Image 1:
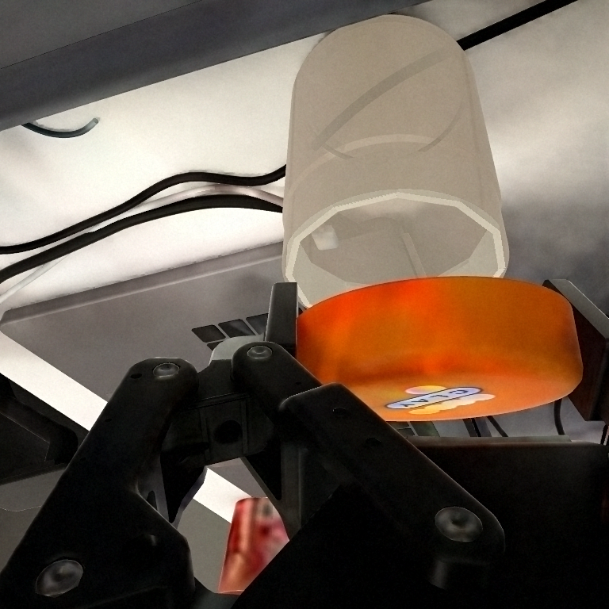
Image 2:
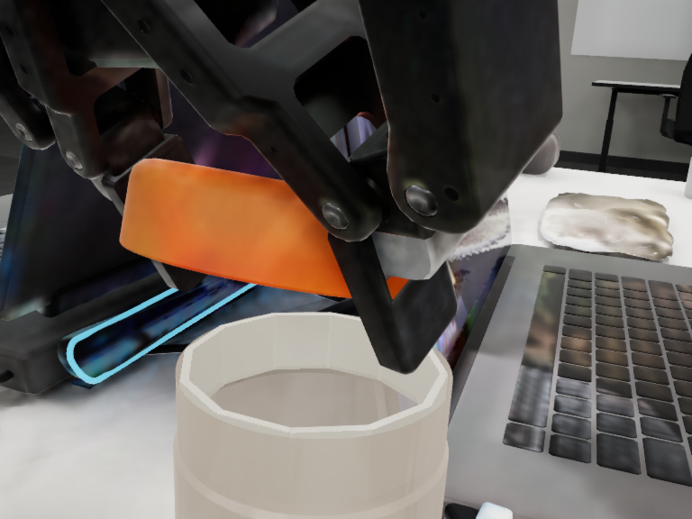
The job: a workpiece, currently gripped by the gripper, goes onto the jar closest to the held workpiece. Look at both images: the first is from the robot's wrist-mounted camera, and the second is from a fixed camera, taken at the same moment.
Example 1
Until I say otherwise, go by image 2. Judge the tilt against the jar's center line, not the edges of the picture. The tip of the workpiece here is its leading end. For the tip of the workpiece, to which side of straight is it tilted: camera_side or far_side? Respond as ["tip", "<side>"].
["tip", "camera_side"]
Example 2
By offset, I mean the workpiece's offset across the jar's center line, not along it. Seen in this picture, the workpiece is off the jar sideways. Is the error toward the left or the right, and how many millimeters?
Toward the left, 9.1 mm
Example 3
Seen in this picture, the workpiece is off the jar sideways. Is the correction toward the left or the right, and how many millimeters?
Toward the right, 9.1 mm
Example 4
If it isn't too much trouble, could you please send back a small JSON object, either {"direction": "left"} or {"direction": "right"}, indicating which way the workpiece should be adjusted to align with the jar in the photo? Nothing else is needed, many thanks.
{"direction": "right"}
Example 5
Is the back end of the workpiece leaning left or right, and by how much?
Right, 8°
